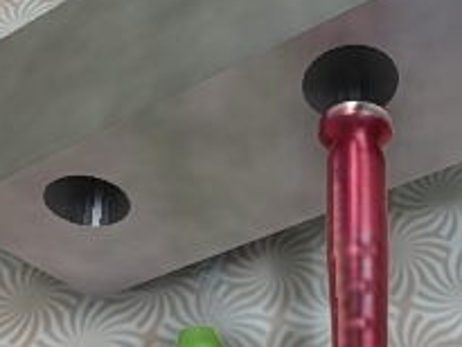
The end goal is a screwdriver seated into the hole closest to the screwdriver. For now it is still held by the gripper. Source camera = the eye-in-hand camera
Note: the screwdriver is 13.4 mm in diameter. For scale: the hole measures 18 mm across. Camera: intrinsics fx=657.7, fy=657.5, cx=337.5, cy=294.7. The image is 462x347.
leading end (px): (355, 121)
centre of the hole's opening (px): (350, 84)
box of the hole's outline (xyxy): [302, 44, 399, 120]
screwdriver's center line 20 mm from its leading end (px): (357, 216)
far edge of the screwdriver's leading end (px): (358, 143)
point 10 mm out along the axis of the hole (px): (356, 124)
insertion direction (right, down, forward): [-0.09, -0.86, 0.49]
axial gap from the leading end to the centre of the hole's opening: 7.3 mm
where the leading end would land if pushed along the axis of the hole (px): (351, 93)
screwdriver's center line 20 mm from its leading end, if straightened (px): (367, 208)

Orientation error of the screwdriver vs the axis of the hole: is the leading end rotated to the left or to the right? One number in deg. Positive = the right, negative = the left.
5.7

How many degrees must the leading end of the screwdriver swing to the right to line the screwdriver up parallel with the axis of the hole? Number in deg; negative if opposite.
-5.7

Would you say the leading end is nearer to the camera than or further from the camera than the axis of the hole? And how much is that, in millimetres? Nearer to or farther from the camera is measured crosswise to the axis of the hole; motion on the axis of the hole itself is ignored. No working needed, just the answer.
2.0 mm further

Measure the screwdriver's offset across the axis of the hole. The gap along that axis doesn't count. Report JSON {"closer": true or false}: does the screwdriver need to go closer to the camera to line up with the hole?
{"closer": true}

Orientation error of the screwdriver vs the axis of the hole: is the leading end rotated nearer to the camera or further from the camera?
nearer
